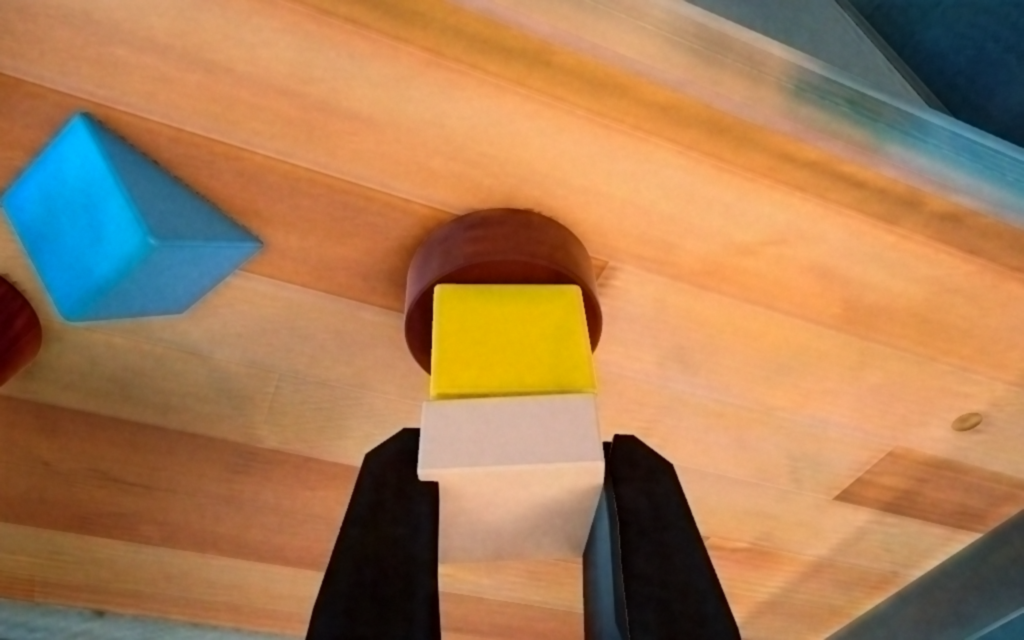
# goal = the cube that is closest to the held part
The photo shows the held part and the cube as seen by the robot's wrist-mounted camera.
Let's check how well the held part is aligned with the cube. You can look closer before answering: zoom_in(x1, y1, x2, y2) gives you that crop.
zoom_in(400, 330, 700, 630)
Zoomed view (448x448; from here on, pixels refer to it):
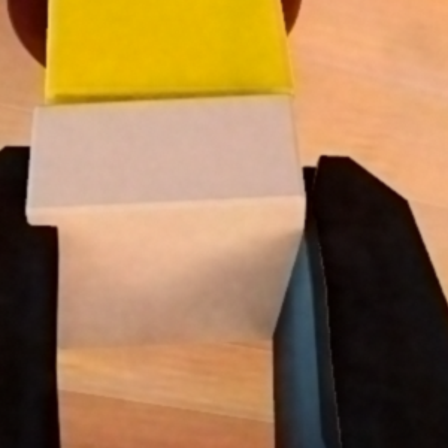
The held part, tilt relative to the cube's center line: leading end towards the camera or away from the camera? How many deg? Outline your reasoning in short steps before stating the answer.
Leading end at (168, 174)
10 mm back along its center line: (170, 248)
If it were straight, that would be at (173, 247)
The difference has a component of 0.7 px away from the camera
At about 5.11 px/mm, that's 0.7 / 5.11 = 0.1 mm
Its back end leans asin(0.1 / 10) = 1° that way, so its leading end points towards the camera
So: Towards, 1°
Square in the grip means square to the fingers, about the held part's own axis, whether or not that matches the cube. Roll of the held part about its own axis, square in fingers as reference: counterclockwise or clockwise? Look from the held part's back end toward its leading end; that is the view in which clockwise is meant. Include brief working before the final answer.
Across its leading end, its midline runs from (48, 180) to (289, 169)
Square in the fingers, that would run from (47, 170) to (288, 178)
So it's rolled about 8° counterclockwise
So: Counterclockwise
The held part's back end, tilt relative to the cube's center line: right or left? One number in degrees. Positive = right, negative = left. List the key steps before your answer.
Leading end at (168, 174)
10 mm back along its center line: (170, 248)
If it were straight, that would be at (173, 247)
The difference has a component of 2.4 px left
At about 9.01 px/mm, that's 2.4 / 9.01 = 0.3 mm
Its back end leans asin(0.3 / 10) = 2° that way, so its leading end points right
So: -2
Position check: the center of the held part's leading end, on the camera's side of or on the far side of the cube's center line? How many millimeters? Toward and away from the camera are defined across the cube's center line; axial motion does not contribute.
Camera's side, 1.9 mm
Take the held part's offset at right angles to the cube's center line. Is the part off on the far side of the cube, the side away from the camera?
No
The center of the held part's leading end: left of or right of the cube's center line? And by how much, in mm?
Right, 0.3 mm
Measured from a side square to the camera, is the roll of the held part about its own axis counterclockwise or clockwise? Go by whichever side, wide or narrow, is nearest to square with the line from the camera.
Counterclockwise
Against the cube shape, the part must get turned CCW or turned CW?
CW
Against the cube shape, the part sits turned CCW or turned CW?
CCW
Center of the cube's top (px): (166, 172)
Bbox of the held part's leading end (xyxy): [32, 90, 292, 247]
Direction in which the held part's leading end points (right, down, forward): [-0.02, -0.70, 0.71]
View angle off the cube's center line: 53°
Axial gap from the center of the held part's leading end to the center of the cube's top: 1.8 mm
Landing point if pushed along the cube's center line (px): (168, 162)
